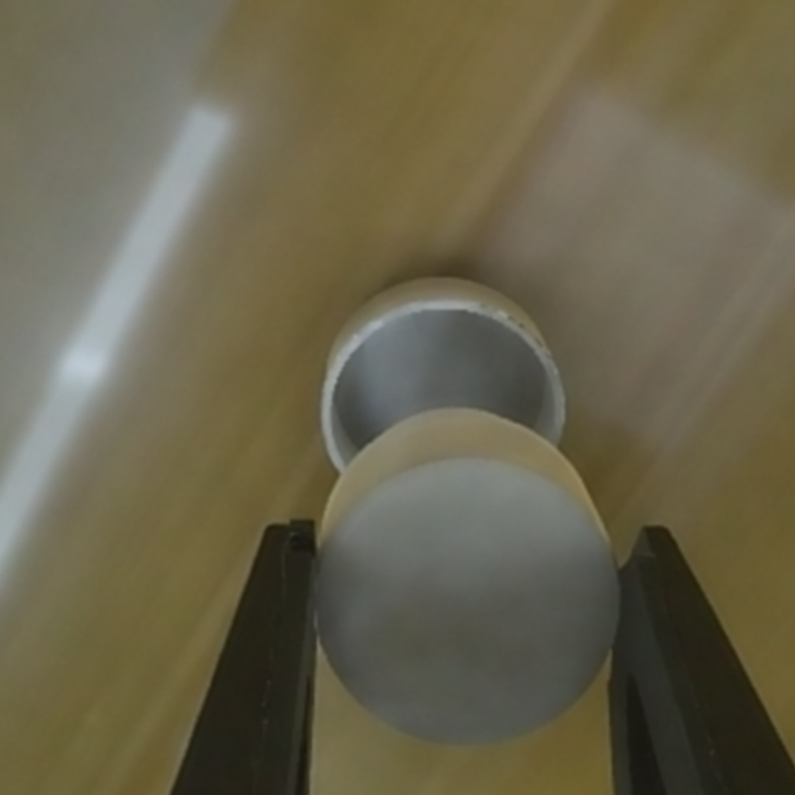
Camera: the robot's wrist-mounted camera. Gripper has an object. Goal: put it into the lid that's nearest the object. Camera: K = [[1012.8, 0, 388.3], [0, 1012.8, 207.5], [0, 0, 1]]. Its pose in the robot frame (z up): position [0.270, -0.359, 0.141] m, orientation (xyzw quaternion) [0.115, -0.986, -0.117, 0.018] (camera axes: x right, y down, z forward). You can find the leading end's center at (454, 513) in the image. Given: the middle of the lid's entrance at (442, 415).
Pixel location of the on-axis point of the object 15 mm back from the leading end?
(462, 567)
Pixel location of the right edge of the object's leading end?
(563, 499)
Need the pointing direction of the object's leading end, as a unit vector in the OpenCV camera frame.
[0.01, -0.12, 0.99]
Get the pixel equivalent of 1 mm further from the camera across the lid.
6.7
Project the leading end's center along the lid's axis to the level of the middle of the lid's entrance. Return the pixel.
(450, 481)
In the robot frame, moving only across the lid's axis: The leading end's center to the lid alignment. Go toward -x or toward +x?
+x
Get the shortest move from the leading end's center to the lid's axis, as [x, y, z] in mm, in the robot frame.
[3.5, -9.4, 0.0]
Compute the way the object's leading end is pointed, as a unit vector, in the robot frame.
[-0.04, 0.11, -0.99]
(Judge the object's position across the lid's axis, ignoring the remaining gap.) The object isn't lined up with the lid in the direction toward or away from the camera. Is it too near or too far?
Too far
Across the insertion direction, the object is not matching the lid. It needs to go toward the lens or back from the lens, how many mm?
Toward the lens, 10.0 mm.
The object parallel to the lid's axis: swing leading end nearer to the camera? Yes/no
Yes
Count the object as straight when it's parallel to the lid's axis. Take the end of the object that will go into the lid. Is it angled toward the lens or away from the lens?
Away from the lens
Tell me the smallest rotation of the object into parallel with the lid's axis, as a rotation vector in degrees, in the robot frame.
[-6, -2, 0]
